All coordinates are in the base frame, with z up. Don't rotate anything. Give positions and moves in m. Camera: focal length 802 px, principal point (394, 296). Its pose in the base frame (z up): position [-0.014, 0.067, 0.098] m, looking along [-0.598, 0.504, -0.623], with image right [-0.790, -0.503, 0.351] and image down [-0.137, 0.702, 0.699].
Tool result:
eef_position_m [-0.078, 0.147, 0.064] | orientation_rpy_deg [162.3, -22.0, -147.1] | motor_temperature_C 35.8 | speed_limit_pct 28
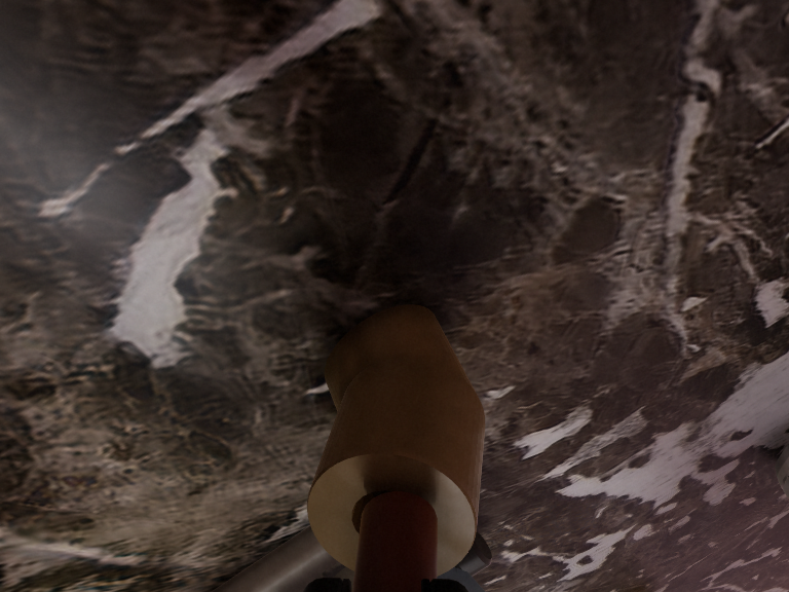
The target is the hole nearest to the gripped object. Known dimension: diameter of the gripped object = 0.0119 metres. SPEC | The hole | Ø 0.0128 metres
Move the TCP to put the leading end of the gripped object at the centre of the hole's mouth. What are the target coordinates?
[-0.080, 0.152, 0.062]
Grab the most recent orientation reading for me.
[162.3, -22.0, -147.1]
